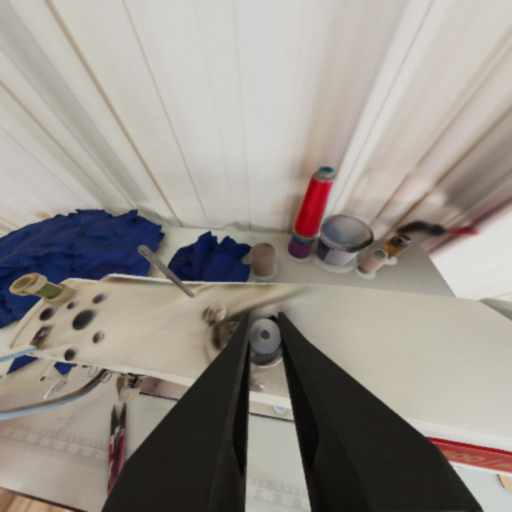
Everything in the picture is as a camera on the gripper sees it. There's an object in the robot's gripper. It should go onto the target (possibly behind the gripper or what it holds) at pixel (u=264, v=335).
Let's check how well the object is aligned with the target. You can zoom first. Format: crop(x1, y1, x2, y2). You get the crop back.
crop(210, 280, 310, 380)
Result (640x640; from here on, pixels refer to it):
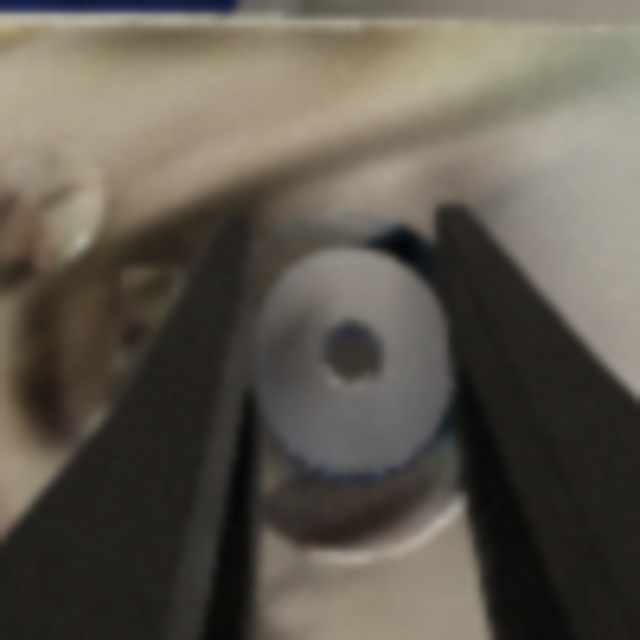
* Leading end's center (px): (351, 368)
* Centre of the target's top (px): (348, 354)
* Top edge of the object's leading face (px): (347, 267)
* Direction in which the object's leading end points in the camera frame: [0.04, 0.62, 0.79]
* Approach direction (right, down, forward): [0.03, 0.58, 0.82]
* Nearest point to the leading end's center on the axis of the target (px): (348, 352)
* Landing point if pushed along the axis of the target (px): (350, 370)
